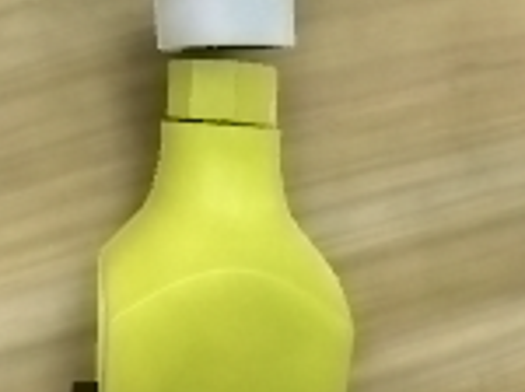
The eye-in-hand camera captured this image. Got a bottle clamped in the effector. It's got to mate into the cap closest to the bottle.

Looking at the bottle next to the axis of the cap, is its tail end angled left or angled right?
Left
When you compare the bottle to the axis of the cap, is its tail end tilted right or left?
Left
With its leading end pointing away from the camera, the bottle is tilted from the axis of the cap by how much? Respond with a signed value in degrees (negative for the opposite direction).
4
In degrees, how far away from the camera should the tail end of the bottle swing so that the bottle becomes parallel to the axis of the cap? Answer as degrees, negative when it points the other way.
4
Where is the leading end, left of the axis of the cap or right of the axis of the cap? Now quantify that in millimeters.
Left, 0.6 mm
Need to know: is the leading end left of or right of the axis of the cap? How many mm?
Left, 0.6 mm
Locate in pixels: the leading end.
[224, 64]
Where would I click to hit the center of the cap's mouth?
[226, 47]
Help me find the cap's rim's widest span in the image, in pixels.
120 px
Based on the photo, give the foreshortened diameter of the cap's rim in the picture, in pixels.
4 px
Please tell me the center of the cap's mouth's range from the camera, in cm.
14.4 cm
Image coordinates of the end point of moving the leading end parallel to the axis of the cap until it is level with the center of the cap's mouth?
[223, 47]
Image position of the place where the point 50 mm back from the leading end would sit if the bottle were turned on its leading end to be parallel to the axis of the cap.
[231, 304]
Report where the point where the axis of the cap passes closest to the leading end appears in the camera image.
[227, 64]
